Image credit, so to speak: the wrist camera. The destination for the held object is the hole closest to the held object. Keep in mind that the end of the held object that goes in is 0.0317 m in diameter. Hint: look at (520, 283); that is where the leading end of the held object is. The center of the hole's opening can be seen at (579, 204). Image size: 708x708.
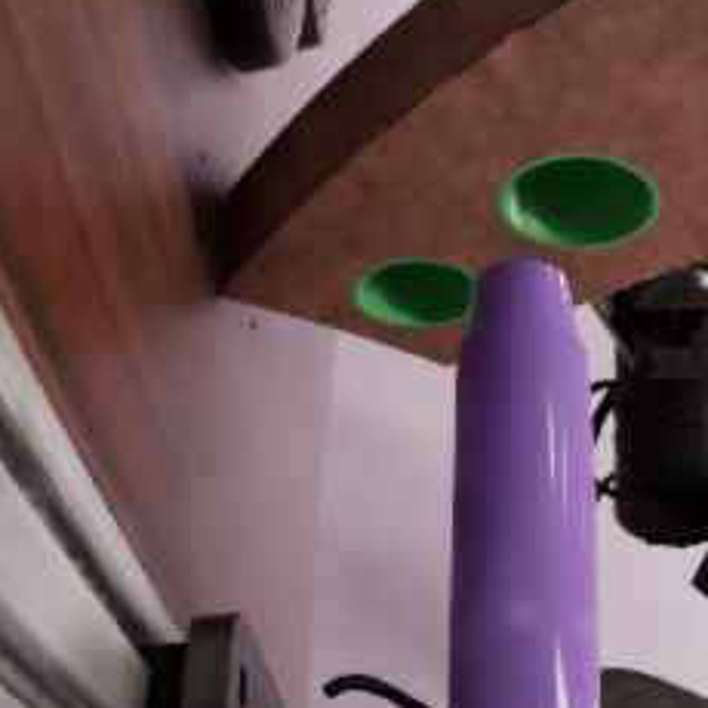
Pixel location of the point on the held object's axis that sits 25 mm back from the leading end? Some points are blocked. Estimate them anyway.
(522, 361)

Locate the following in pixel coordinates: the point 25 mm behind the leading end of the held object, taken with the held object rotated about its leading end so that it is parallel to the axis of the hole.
(524, 362)

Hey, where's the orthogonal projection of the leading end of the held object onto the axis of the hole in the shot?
(585, 264)

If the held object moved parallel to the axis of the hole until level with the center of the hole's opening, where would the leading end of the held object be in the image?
(517, 224)

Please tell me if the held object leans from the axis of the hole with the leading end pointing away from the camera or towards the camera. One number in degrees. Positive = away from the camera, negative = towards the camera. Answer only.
1

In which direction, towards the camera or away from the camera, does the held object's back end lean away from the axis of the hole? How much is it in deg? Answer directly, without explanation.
1° towards

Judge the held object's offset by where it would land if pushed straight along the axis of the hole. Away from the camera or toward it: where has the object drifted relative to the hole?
Away from it

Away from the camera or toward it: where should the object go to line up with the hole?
Toward it

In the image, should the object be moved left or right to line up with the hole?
Right

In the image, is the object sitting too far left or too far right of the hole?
Left

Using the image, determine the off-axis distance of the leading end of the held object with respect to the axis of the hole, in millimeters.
18.0

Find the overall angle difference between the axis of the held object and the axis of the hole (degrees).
2
